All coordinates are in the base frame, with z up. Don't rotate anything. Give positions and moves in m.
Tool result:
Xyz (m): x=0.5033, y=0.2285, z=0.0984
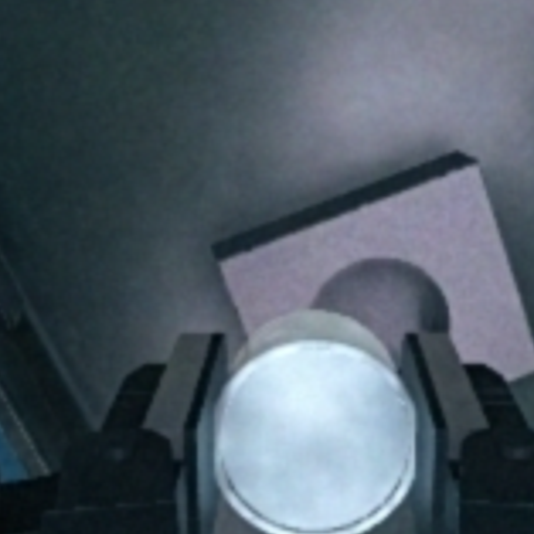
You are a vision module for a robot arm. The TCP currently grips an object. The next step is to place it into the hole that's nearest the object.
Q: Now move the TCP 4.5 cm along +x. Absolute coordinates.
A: x=0.5483, y=0.2285, z=0.0984
